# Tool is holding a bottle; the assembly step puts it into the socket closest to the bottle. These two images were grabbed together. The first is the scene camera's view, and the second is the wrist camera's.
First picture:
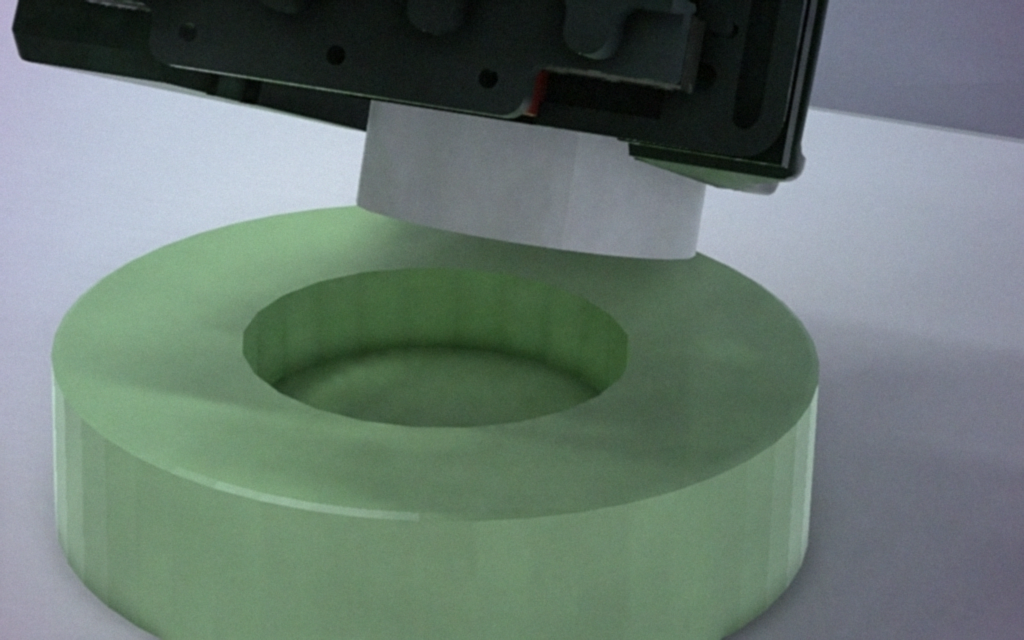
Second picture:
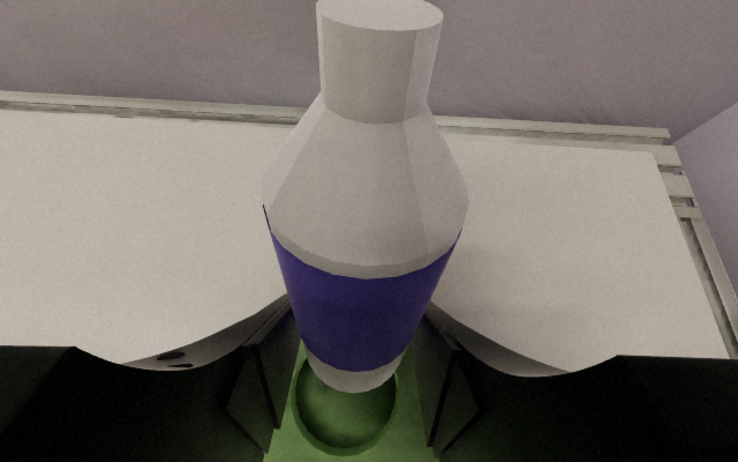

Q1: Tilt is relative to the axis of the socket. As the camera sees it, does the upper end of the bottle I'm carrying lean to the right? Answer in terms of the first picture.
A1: Yes
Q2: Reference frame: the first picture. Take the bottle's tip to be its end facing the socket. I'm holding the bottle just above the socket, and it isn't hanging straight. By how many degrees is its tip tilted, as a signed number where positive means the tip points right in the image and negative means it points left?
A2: -7°
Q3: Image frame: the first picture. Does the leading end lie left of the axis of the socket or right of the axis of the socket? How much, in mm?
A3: 12.2 mm right
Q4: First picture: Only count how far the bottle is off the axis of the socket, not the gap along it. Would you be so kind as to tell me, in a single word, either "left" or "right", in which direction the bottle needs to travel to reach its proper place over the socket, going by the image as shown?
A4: left
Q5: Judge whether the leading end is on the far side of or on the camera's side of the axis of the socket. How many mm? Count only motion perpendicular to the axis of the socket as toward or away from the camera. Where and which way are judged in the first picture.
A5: 22.1 mm to the far side
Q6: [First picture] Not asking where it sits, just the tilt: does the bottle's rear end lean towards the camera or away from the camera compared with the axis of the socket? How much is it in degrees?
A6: 17° away
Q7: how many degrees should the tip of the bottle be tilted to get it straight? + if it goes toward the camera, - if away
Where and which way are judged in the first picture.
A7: -17°
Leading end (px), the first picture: (525, 228)
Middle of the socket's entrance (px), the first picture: (436, 344)
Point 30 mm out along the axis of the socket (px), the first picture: (441, 144)
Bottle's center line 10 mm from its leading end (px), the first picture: (535, 160)
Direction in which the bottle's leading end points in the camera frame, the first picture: [-0.15, 0.98, 0.11]
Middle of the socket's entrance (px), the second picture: (345, 391)
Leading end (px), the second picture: (355, 338)
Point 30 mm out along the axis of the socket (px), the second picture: (343, 400)
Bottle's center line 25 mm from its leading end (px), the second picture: (356, 317)
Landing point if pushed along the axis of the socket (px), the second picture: (354, 339)
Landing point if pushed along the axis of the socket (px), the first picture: (523, 284)
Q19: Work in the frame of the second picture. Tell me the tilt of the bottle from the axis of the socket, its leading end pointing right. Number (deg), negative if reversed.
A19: -1
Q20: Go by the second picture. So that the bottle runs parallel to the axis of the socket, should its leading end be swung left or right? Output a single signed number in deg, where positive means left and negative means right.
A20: -1
